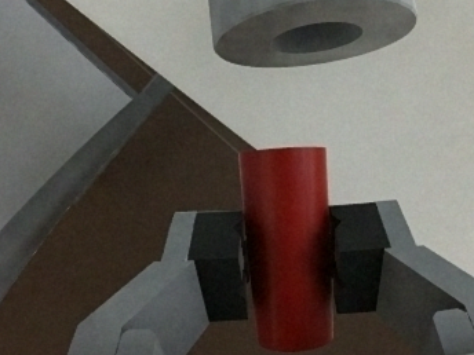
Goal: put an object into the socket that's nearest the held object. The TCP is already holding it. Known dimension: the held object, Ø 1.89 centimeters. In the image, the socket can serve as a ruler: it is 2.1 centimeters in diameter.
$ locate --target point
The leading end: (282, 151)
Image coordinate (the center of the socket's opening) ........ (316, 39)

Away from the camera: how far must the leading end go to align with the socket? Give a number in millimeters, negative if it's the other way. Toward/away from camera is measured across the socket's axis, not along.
1.1

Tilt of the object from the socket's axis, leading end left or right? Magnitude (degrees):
4 deg right

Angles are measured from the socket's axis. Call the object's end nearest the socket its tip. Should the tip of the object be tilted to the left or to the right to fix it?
The tip should be tilted to the left.

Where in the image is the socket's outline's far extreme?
(316, 52)

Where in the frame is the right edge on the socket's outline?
(362, 33)

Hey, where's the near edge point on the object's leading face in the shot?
(278, 147)

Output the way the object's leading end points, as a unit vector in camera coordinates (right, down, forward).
[-0.07, -1.00, 0.04]

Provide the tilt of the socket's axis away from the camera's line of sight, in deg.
72

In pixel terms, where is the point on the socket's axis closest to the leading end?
(333, 144)

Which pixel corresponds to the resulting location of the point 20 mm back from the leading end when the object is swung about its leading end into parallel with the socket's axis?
(295, 242)

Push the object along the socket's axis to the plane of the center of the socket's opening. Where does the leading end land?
(267, 44)
